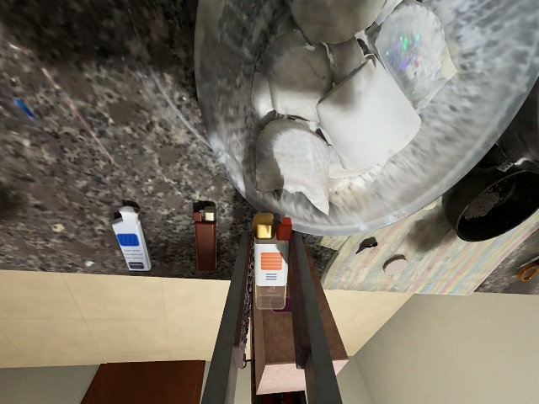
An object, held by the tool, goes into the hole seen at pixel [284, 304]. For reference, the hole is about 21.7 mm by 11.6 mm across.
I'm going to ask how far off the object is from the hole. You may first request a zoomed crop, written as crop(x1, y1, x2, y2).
crop(190, 230, 350, 390)
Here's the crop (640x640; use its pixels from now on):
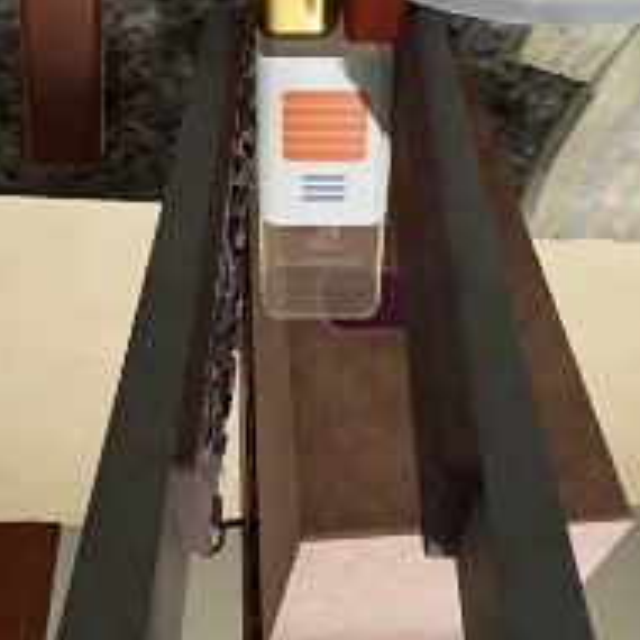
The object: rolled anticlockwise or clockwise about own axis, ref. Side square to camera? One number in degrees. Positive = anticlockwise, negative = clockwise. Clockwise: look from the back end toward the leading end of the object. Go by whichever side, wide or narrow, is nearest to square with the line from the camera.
1.6
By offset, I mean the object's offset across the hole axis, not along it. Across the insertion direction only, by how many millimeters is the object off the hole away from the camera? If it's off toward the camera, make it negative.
-14 mm
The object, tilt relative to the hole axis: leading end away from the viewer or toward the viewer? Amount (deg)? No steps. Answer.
Toward, 0.8 degrees
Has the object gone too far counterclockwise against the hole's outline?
No
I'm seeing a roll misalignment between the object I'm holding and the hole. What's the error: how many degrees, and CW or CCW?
5.8° CW
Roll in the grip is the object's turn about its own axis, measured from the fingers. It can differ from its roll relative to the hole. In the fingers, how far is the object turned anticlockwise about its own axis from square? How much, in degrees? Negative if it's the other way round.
0.7
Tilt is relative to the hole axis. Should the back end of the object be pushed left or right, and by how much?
Right, 8.4°
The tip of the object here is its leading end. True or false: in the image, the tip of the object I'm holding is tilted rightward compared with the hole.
True
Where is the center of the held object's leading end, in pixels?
(320,297)
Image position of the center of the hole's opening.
(378,299)
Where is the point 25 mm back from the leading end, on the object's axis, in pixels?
(322,198)
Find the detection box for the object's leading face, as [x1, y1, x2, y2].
[265, 274, 375, 323]
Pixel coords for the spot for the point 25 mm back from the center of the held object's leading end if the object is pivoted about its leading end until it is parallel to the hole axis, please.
(343,207)
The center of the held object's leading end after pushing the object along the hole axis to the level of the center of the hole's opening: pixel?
(308,345)
